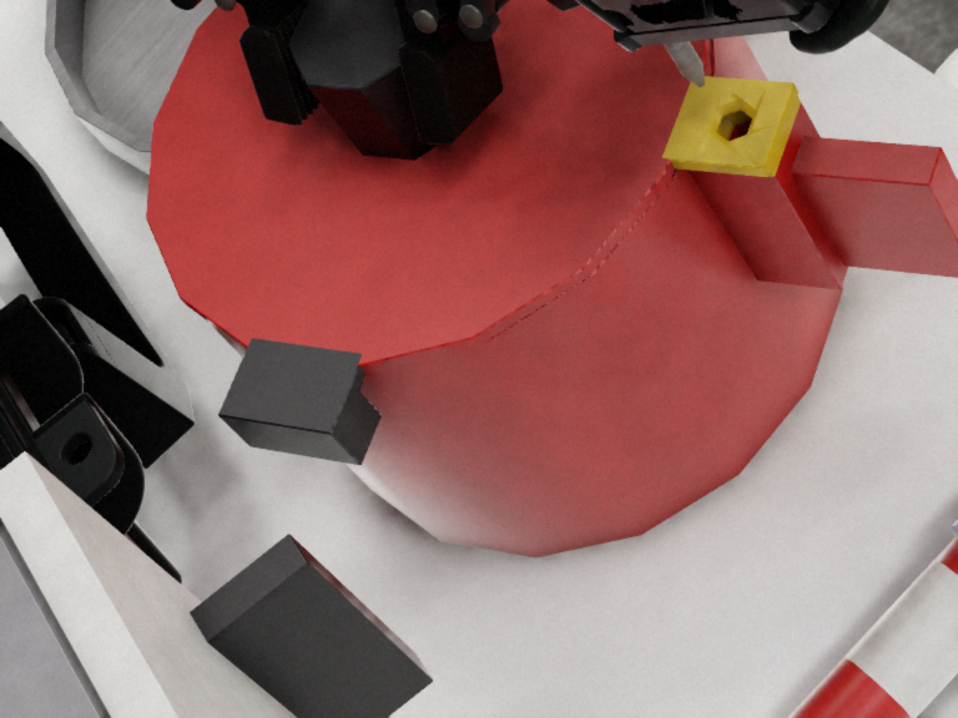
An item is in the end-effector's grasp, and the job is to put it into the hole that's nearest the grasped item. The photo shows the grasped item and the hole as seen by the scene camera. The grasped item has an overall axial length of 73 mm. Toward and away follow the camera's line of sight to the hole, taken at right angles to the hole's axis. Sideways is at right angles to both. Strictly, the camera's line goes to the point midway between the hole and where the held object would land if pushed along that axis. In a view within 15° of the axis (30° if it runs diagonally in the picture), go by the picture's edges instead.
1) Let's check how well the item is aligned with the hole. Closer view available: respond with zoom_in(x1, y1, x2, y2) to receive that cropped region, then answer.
zoom_in(630, 10, 770, 150)
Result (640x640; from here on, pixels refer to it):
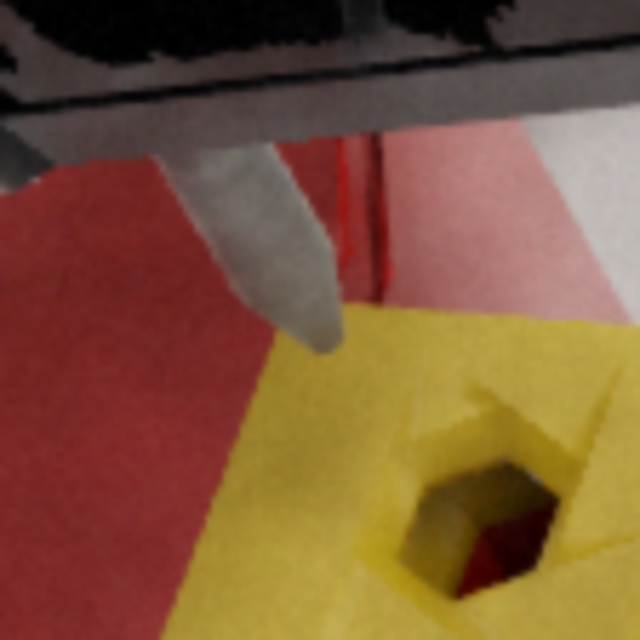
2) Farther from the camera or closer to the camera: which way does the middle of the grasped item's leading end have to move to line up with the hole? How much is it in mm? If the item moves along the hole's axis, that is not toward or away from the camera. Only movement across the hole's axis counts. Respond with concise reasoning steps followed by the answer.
Bottom at x=328, y=342, hole at x=467, y=510
Gap along the axis ≈ 8.5 mm
Pushed straight in, it lands at x=403, y=468
Its miss has a component of 69.3 px farther from the camera
Scale that way ≈ 20.03 px/mm
Offset = 69.3 / 20.03 = 3.5 mm
Final answer: Closer, 3.5 mm
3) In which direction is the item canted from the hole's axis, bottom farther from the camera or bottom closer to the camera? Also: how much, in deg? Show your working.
If it were straight, the item would be seen about 41° from end-on
It's seen about 41° from end-on
Its top leans 41 - 41 = 0°
Final answer: 0°
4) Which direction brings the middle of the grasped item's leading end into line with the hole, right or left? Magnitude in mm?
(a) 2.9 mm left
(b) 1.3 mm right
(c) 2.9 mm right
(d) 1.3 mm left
b
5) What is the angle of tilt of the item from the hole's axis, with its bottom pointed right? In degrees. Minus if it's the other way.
0
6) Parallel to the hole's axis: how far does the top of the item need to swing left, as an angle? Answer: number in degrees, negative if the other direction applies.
0
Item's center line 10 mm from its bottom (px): x=237, y=191
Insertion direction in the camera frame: [0.40, 0.48, 0.78]
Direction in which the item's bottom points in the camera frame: [0.40, 0.48, 0.78]
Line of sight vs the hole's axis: 40°
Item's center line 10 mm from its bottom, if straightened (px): x=237, y=189
